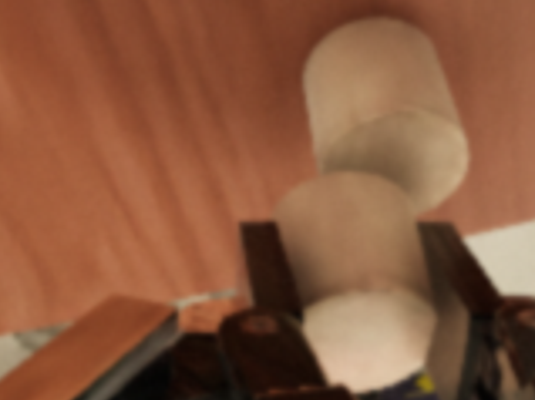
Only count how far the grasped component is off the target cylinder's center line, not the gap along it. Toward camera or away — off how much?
8.7 mm away from the camera.
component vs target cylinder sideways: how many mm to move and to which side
12.5 mm, right
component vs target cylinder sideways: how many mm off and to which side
12.5 mm, left
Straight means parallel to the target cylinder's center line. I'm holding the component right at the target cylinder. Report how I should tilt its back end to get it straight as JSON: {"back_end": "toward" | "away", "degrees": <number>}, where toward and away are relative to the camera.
{"back_end": "away", "degrees": 3}
